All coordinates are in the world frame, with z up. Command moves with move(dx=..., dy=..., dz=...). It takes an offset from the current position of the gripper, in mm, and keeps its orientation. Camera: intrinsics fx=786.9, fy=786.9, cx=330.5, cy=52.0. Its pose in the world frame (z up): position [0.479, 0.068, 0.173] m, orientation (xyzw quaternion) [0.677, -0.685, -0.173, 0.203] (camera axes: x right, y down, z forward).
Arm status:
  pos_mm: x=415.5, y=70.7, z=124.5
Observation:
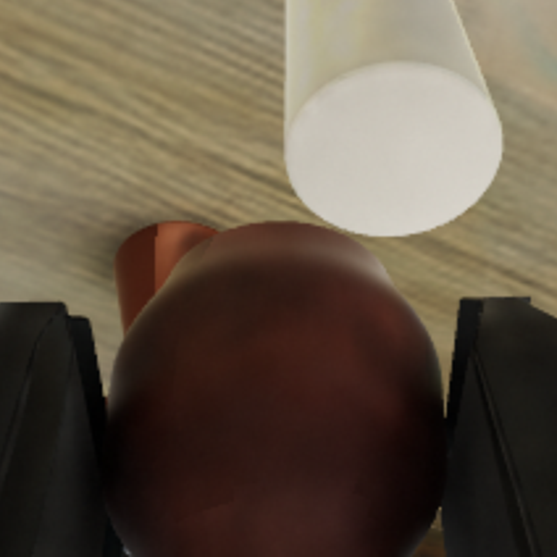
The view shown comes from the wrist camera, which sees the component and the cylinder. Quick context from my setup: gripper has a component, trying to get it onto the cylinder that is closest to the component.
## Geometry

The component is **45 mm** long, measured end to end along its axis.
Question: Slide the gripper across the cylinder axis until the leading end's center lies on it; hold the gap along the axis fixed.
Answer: move(dx=2.2, dy=-15.2, dz=0.0)

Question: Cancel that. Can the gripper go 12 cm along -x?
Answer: move(dx=-120.0, dy=0.0, dz=0.0)
